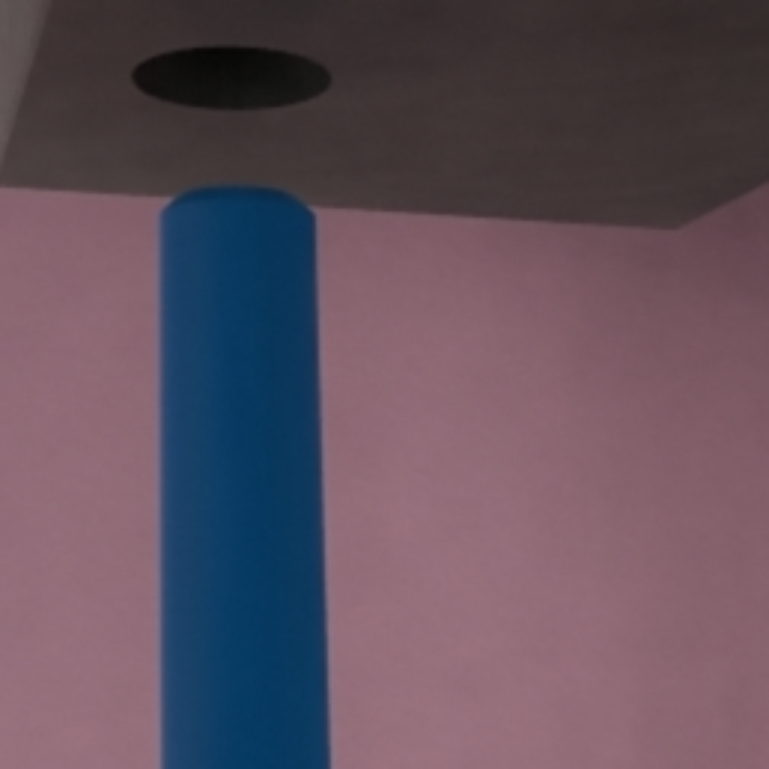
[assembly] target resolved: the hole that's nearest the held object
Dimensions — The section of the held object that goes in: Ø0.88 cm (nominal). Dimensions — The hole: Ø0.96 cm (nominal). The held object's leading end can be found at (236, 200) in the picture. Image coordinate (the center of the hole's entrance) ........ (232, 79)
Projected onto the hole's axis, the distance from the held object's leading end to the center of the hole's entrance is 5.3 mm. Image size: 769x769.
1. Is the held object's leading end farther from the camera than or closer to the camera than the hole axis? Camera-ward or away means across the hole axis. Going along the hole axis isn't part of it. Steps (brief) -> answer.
Leading end at (236, 200), hole at (232, 79)
Gap along the axis ≈ 5.3 mm
Pushed straight in, it lands at (235, 89)
Its miss has a component of 9.8 px farther from the camera
Scale that way ≈ 6.46 px/mm
Offset = 9.8 / 6.46 = 1.5 mm
Answer: farther
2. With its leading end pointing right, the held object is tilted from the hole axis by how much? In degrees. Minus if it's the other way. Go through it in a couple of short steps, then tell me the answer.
Leading end at (236, 200)
20 mm back along its center line: (243, 608)
If it were straight, that would be at (240, 607)
The difference has a component of 2.4 px right
At about 19.82 px/mm, that's 2.4 / 19.82 = 0.1 mm
Its rear end leans asin(0.1 / 20) = 0° that way
Answer: 0
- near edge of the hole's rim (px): (231, 46)
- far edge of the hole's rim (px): (232, 110)
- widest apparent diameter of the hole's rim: 200 px
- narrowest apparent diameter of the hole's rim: 63 px
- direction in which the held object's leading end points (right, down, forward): [-0.01, -0.99, -0.11]
